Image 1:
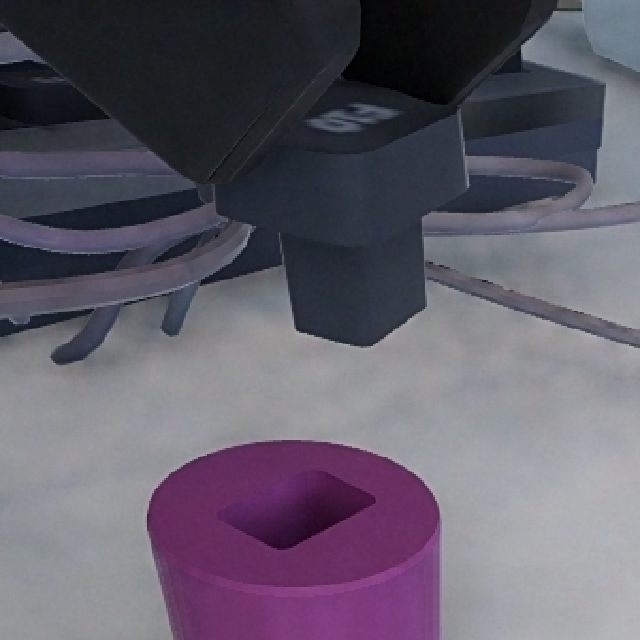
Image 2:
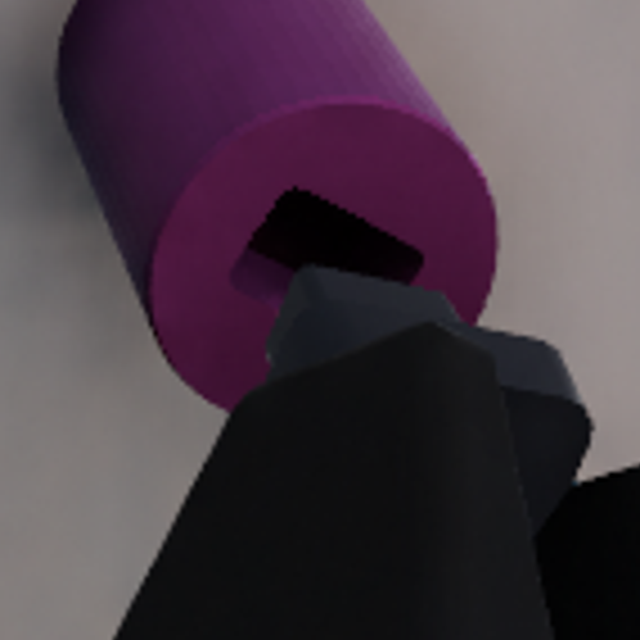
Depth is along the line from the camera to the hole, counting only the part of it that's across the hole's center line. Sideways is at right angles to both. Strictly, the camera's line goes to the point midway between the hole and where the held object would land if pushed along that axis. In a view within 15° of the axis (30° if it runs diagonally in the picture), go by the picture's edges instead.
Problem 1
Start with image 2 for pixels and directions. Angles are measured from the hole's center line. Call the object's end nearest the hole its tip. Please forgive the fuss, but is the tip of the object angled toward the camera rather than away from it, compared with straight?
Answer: Yes

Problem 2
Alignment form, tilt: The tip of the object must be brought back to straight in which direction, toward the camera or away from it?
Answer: The tip must be brought back 3° away from the camera.

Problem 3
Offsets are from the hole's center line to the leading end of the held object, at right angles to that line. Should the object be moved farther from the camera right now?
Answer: Yes

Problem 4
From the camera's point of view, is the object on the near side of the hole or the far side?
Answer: The near side.

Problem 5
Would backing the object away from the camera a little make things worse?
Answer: No

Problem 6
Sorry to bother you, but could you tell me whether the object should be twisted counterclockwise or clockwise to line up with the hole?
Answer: Clockwise

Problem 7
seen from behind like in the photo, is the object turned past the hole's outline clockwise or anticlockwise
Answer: anticlockwise

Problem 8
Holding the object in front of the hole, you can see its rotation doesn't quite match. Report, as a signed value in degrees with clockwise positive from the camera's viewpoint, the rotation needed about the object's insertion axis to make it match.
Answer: +13 degrees
